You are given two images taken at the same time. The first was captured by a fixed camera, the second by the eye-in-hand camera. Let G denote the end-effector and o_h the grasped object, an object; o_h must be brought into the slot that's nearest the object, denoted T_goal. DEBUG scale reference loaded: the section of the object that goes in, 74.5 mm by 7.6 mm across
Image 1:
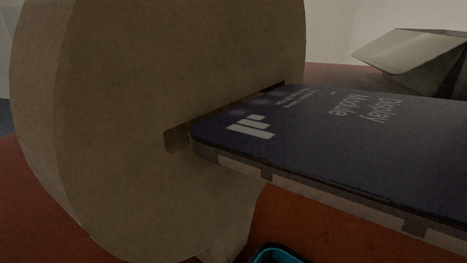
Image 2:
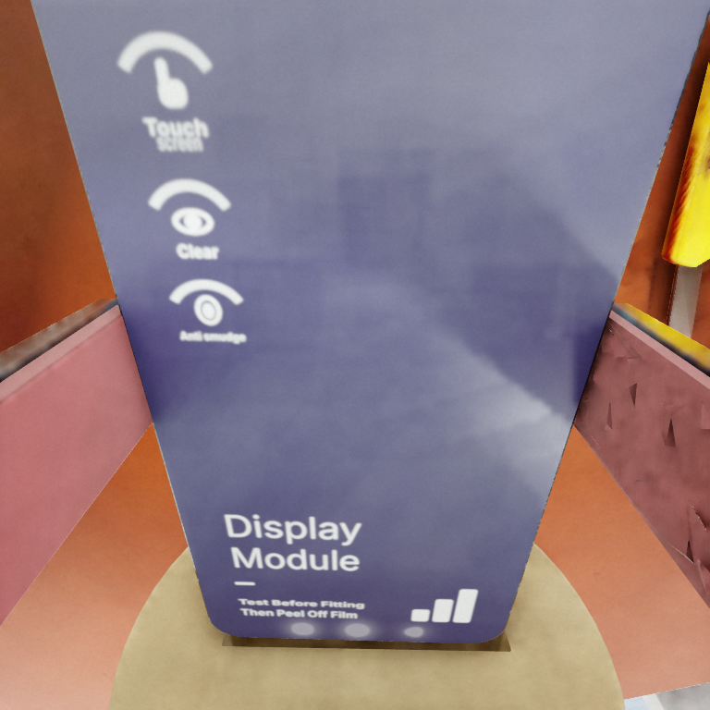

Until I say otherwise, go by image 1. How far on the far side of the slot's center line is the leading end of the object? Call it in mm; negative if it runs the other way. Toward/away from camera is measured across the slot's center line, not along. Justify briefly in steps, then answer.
Image 1: leading end at (249, 108), slot at (241, 108)
Image 2: leading end at (356, 627), slot at (365, 632)
Let g be the gap along the axis, d the offset away from image 1's camera, and s the offset downward in image 1
s ≈ -1.0 mm
In image 1 it looks 3.1 mm out along the axis: 0.85 g + 0.53 d = 3.1
In image 2 it looks -2.6 mm across the axis (right is positive): -0.92 d + 0.38 s = -2.6
Solving: g = 2.1 mm, d = 2.4 mm
=> 2.4
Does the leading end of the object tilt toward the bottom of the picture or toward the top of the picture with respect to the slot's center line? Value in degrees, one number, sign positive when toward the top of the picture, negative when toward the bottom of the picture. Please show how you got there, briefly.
Leading end at (249, 108)
50 mm back along its center line: (396, 136)
If it were straight, that would be at (393, 148)
The difference has a component of 12.0 px toward the top of the picture
At about 3.54 px/mm, that's 12.0 / 3.54 = 3.4 mm
Its rear end leans asin(3.4 / 50) = 4° that way, so its leading end points toward the bottom of the picture
=> -4
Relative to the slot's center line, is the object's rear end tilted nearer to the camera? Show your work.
If it were straight, the object would be seen about 60° from end-on
It's seen about 58° from end-on
Its rear end leans 60 - 58 = 2° nearer to the camera, so its leading end points further from the camera
=> Yes
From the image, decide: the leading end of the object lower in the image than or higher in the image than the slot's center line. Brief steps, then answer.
Leading end at (249, 108), slot at (241, 108)
Gap along the axis ≈ 2.2 mm
Pushed straight in, it lands at (244, 106)
Its miss has a component of 2.6 px toward the top of the picture
Scale that way ≈ 2.53 px/mm
Offset = 2.6 / 2.53 = 1.0 mm
=> Higher
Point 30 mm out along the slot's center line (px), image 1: (315, 129)
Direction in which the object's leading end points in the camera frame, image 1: [-0.80, -0.21, 0.56]
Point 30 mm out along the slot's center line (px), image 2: (367, 555)
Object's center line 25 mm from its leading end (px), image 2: (357, 570)
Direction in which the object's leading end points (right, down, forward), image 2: [-0.01, 0.85, 0.53]
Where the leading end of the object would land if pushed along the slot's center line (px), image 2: (356, 632)
